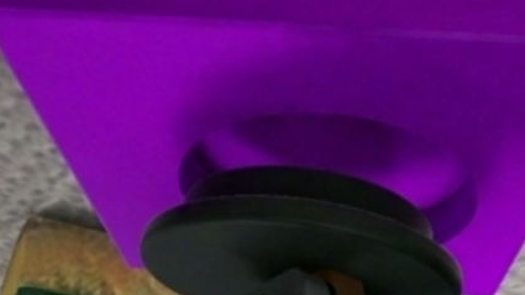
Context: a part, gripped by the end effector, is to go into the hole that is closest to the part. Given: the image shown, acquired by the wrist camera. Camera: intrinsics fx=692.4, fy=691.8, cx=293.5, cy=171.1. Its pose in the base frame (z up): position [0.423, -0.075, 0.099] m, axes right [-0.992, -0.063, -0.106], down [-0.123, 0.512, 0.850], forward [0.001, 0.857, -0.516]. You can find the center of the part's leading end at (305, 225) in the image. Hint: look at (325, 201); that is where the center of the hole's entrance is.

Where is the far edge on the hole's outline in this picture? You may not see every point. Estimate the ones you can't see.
(318, 260)
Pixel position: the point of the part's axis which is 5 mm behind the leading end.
(302, 249)
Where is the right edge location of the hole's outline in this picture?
(473, 216)
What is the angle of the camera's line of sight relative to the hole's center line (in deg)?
61
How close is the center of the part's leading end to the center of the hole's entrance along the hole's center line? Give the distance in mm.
10.3 mm
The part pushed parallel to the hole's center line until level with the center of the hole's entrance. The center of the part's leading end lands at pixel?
(310, 179)
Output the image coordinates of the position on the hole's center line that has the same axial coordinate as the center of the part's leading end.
(321, 245)
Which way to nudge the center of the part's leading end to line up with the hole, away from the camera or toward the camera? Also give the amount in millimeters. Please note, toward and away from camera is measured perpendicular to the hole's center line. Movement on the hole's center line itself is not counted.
8.2 mm away
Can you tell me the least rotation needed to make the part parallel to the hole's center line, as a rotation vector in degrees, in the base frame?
[3, -1, 0]
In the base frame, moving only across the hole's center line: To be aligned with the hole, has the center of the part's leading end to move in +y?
Yes
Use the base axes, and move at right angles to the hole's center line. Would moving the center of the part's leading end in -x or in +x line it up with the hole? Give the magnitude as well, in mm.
3.8 mm -x
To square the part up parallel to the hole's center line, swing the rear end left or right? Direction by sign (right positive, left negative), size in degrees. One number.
2
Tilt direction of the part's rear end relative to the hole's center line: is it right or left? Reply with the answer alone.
Left
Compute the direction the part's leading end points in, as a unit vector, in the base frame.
[-0.03, -0.06, -1.00]
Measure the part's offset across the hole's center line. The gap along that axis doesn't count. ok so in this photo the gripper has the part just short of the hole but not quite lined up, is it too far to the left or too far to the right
too far to the left
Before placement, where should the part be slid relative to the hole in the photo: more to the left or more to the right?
It should be slid more to the right.
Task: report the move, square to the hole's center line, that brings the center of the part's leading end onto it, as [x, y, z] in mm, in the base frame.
[-3.8, 8.1, 0.0]
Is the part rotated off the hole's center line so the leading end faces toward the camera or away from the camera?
Toward
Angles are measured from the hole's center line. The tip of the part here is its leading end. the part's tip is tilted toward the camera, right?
yes
